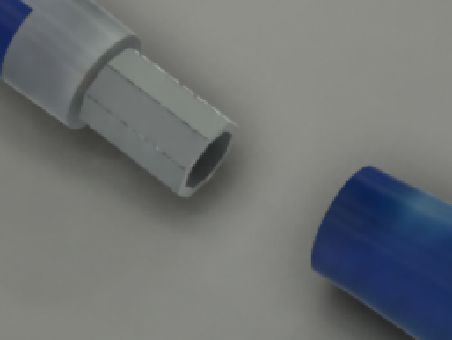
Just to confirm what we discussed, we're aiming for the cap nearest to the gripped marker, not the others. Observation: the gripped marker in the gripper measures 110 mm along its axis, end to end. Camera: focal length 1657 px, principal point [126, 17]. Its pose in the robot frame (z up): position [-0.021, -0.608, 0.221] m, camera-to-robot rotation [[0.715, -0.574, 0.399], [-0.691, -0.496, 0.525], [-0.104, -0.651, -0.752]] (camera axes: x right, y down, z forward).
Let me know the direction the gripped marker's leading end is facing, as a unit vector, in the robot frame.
[0.08, -0.98, -0.17]

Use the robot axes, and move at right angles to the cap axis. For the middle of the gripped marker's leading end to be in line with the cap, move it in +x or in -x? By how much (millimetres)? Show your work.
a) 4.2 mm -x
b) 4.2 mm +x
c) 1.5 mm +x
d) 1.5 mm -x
Move down in the image ≈ -2.0 mm, along [-0.87, -0.12, -0.48]
Move away from the camera ≈ -0.4 mm, along [0.48, 0.06, -0.88]
x: -2.0 × -0.87 + -0.4 × 0.48 = 1.5 mm
Answer: c

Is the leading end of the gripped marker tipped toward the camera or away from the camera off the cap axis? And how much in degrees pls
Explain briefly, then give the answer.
Leading end at [208, 160]
30 mm back along its center line: [46, 38]
If it were straight, that would be at [42, 66]
The difference has a component of 13.7 px toward the camera
At about 3.48 px/mm, that's 13.7 / 3.48 = 3.9 mm
Its back end leans asin(3.9 / 30) = 7° that way, so its leading end points away from the camera
Answer: Away, 7 deg

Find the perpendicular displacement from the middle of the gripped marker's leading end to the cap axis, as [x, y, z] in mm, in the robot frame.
[1.5, 0.2, 1.3]

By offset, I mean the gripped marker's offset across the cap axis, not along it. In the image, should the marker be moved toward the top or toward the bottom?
Top

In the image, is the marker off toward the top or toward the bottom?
Bottom

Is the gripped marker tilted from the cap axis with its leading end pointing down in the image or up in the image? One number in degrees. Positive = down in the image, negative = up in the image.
7

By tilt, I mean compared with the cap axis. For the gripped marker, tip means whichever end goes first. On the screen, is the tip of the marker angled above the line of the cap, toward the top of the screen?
No
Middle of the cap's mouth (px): [344, 219]
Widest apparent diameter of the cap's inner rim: 109 px
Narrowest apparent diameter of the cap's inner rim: 35 px
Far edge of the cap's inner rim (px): [359, 228]
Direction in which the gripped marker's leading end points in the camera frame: [0.76, 0.55, -0.35]
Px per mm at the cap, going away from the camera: 2.4
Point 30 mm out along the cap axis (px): [162, 117]
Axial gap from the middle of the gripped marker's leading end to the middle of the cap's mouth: 21.0 mm
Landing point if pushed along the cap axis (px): [338, 233]
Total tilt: 10 deg
